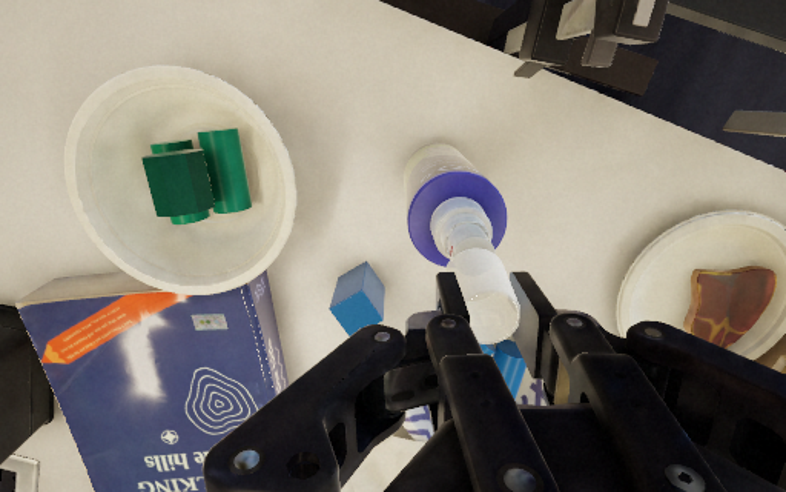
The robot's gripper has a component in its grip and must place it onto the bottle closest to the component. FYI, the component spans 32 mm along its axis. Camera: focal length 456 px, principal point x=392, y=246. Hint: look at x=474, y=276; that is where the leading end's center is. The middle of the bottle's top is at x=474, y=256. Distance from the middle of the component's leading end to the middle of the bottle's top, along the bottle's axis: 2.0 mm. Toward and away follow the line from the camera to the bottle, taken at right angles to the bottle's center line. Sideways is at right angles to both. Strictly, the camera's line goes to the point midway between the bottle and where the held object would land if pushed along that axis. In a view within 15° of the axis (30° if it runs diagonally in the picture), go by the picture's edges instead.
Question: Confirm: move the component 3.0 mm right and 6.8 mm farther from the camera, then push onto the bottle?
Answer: Not yet. That move goes the wrong way. Swing the component's back end 4 degrees closer to the camera, pivoting on its leading end. Shift the component 3.0 mm right and 6.8 mm closer to the camera. Then guide it straight on.
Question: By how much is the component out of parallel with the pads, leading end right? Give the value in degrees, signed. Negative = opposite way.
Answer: 0
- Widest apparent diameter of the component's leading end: 62 px
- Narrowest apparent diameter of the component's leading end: 54 px
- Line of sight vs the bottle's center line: 22 degrees
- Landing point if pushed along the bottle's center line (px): x=473, y=274
